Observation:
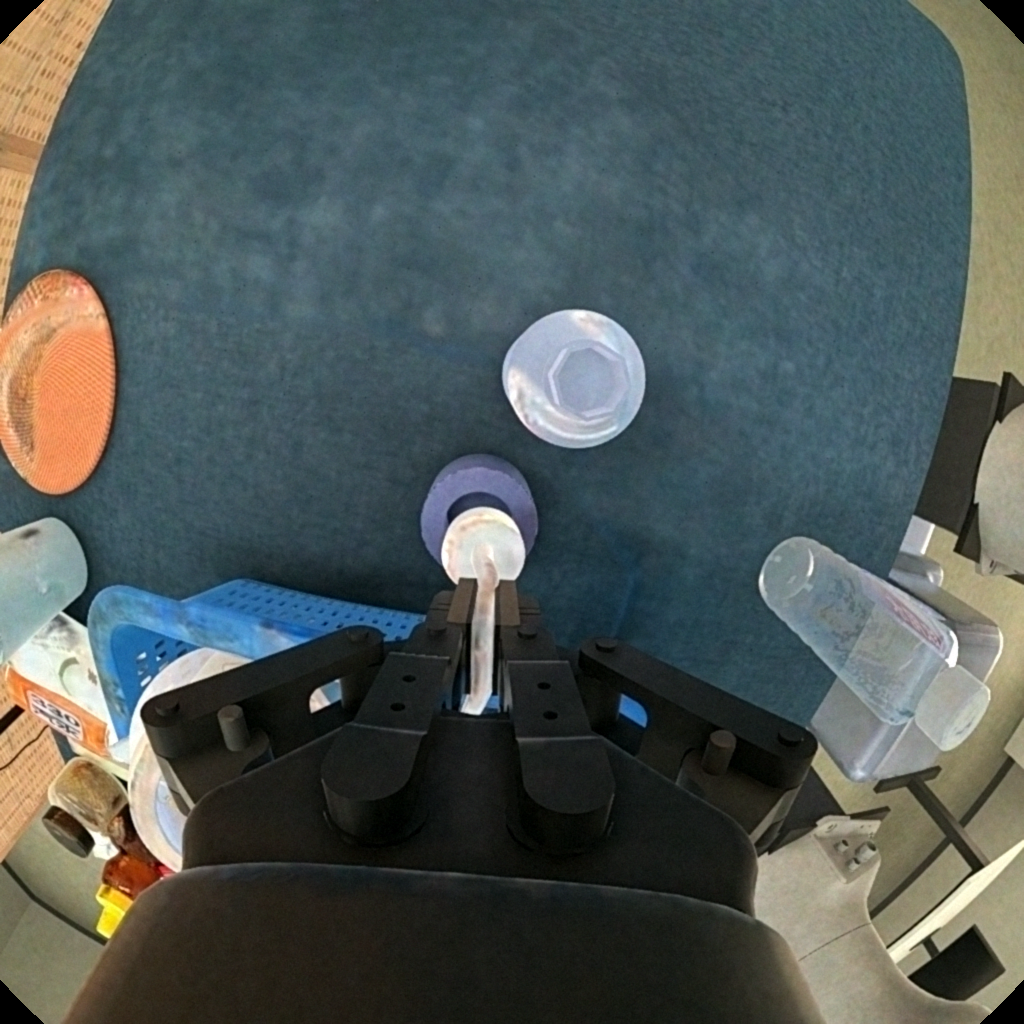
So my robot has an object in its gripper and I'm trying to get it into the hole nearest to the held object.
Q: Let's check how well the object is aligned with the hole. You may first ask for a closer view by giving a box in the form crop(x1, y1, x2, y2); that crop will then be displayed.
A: crop(340, 430, 630, 720)
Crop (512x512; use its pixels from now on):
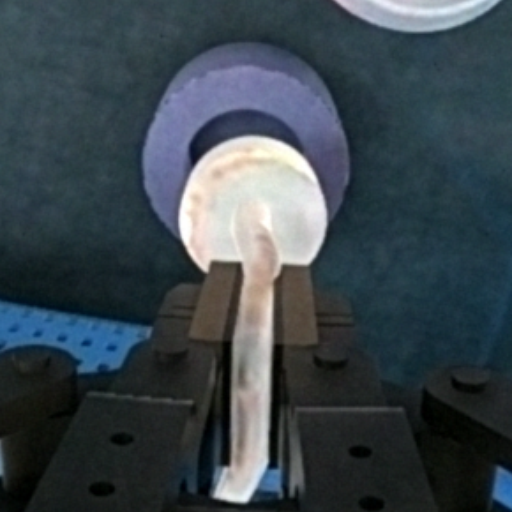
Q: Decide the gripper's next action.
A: Swing the object's back end 5° away from the viewer, pivoting on its leading end. Shift the object 2 mm to the left and 3 mm away from the viewer. Then slide it straight in.
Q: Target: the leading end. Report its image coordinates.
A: (253, 201)
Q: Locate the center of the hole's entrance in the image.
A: (245, 168)
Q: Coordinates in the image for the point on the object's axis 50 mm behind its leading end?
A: (253, 278)
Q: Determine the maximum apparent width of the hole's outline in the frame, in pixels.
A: 123 px
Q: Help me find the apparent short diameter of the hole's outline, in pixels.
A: 116 px
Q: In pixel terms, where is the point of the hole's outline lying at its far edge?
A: (243, 225)
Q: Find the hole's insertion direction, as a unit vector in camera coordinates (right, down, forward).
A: [-0.05, -0.29, 0.95]
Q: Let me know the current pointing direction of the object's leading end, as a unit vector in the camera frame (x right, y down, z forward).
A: [-0.06, -0.20, 0.98]
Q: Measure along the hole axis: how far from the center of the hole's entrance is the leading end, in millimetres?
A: 32 mm
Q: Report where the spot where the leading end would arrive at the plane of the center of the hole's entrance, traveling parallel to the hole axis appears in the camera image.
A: (253, 158)
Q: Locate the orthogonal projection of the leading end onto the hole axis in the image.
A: (243, 212)
